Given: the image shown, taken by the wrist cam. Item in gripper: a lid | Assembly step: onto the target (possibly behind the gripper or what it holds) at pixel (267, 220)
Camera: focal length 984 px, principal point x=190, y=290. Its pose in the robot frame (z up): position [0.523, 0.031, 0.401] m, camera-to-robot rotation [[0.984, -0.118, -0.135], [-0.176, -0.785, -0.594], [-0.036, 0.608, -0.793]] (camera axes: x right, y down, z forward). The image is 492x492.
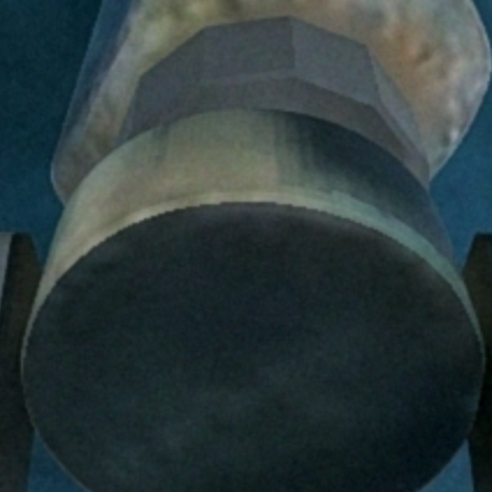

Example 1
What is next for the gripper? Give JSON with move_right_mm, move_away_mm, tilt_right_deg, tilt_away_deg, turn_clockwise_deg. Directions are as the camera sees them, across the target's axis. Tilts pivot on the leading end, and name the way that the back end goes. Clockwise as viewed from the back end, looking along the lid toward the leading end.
{"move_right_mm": 3.4, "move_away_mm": 0.4, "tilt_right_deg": 0, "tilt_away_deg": 1, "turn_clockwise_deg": 0}

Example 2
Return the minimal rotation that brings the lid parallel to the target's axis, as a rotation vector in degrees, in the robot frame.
[1, 0, 0]

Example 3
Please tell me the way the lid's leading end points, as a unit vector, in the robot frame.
[0.00, -0.02, -1.00]

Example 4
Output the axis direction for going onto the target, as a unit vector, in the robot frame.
[0.00, 0.00, -1.00]

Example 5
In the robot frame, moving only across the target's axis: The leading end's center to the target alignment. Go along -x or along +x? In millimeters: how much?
+x, 3.4 mm

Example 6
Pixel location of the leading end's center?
x=248, y=289

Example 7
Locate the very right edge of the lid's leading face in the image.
x=451, y=282

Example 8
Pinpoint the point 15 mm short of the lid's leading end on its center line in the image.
x=249, y=352

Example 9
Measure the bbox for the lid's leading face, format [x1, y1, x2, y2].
[49, 107, 451, 432]

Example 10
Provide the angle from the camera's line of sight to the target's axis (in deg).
33°

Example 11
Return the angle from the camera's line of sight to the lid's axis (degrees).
36°

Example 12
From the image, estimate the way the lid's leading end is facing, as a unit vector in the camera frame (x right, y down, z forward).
[0.04, -0.59, 0.80]

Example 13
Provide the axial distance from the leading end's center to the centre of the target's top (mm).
19.5 mm

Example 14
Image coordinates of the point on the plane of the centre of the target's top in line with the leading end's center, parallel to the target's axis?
x=246, y=218

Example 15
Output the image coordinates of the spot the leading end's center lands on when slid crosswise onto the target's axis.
x=270, y=290
